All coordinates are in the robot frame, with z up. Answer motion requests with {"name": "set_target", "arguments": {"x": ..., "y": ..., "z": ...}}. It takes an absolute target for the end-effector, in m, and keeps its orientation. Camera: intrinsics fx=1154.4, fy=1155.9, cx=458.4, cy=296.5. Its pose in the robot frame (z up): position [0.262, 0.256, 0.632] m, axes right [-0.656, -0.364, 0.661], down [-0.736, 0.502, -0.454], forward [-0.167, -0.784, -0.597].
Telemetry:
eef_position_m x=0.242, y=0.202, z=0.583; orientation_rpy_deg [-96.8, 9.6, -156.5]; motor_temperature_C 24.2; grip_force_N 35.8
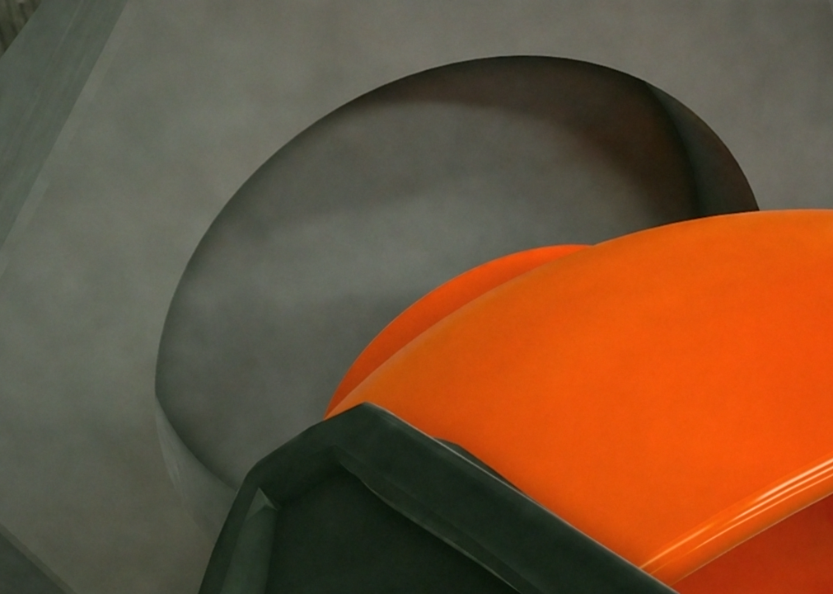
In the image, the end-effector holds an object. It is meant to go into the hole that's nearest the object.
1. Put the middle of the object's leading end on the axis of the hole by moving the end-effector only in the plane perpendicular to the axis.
{"name": "set_target", "arguments": {"x": 0.237, "y": 0.200, "z": 0.581}}

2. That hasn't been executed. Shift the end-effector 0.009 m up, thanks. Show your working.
Now at x=0.242, y=0.202, z=0.583
Move by x=0.000, y=0.000, z=0.009
x: 0.242 + 0.000 = 0.242
y: 0.202 + 0.000 = 0.202
z: 0.583 + 0.009 = 0.592
So: {"name": "set_target", "arguments": {"x": 0.242, "y": 0.202, "z": 0.592}}
